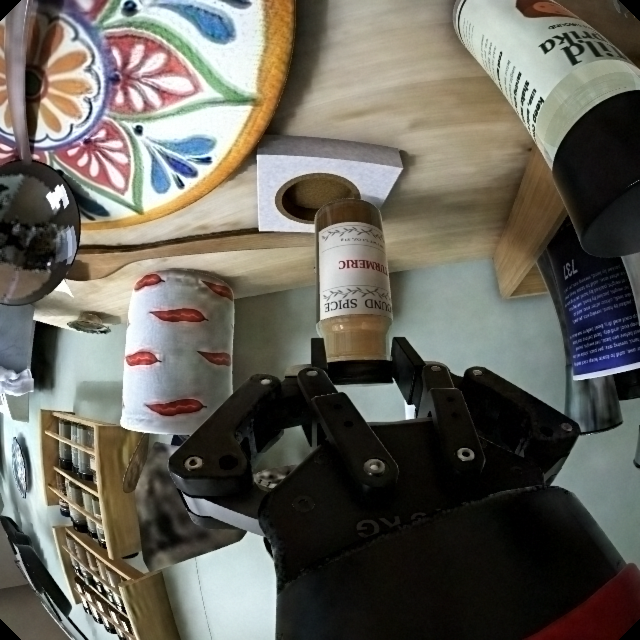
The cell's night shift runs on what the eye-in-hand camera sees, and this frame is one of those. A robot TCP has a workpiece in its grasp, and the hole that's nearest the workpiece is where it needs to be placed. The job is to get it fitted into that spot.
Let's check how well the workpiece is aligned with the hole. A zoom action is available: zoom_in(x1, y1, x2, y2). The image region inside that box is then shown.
zoom_in(270, 120, 570, 420)
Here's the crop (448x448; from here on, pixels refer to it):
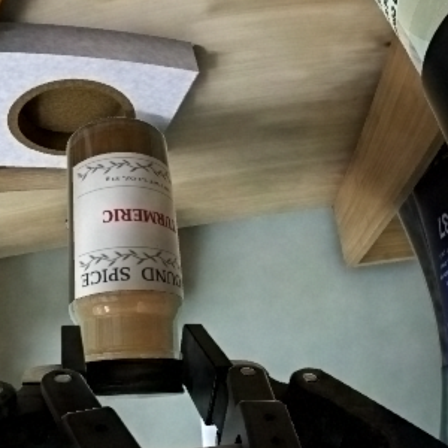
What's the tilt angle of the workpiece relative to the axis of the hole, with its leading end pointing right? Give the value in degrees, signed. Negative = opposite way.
1
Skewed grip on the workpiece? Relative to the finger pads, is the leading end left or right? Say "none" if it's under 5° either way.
none
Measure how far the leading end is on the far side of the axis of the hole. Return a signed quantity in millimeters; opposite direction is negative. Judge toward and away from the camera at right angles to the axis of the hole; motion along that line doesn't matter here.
14.2
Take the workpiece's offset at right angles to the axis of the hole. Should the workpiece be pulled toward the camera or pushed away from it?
pulled
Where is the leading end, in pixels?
(116, 144)
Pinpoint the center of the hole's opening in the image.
(71, 121)
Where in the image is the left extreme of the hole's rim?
(18, 126)
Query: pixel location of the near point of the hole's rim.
(66, 86)
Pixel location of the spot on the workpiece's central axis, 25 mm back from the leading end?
(119, 191)
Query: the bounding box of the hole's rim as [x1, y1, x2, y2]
[17, 86, 125, 150]
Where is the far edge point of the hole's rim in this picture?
(75, 150)
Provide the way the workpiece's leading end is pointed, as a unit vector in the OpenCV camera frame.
[-0.02, -0.97, 0.26]
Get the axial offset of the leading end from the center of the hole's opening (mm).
4.2
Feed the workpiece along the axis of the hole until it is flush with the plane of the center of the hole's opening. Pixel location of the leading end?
(115, 136)
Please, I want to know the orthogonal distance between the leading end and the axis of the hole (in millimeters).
23.9
